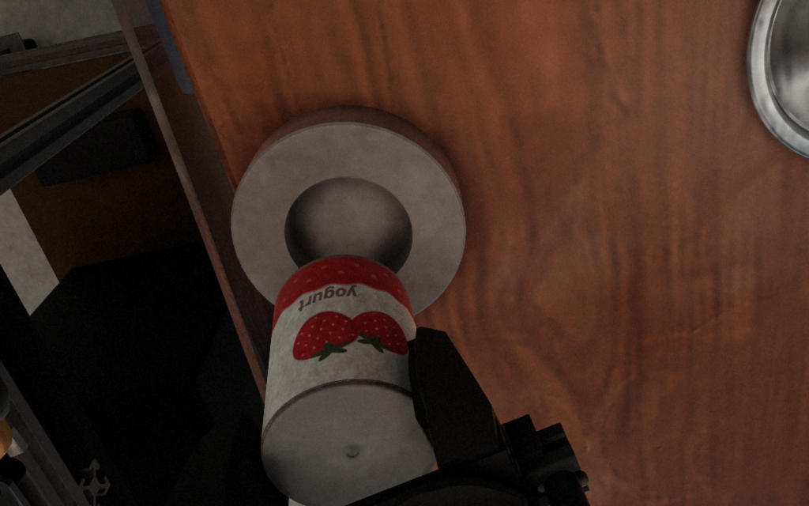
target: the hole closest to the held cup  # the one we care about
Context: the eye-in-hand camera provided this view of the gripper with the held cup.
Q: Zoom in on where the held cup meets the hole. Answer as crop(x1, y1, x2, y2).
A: crop(90, 56, 540, 506)
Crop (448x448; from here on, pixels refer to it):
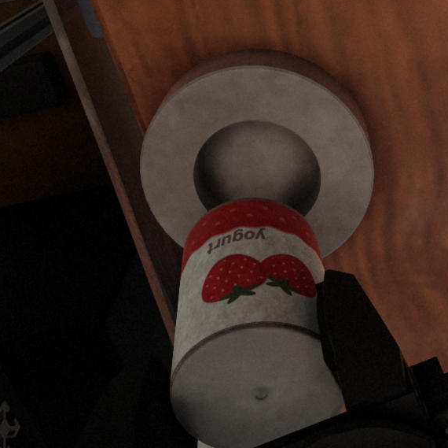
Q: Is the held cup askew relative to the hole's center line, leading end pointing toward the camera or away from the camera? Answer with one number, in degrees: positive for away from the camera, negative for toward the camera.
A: 0
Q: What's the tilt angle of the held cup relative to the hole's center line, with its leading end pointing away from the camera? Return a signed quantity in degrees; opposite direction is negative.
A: 0
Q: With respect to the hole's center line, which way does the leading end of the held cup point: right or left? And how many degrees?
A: 7 deg left
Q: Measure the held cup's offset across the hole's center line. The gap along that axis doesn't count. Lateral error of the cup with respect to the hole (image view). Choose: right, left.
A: Right
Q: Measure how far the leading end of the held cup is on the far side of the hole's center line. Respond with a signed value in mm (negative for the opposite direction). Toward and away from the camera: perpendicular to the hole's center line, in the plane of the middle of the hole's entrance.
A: 12.2
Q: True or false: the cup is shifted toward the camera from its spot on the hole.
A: False
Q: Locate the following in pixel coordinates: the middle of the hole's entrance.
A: (257, 179)
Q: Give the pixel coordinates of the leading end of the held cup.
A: (251, 253)
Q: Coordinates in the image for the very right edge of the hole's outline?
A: (319, 189)
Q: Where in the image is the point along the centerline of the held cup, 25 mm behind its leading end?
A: (254, 303)
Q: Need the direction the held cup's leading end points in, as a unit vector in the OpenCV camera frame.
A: [-0.12, -0.51, 0.85]
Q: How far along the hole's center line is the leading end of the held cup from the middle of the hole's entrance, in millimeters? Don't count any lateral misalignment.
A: 28.6 mm
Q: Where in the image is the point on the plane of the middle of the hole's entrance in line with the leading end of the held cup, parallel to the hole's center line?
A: (258, 209)
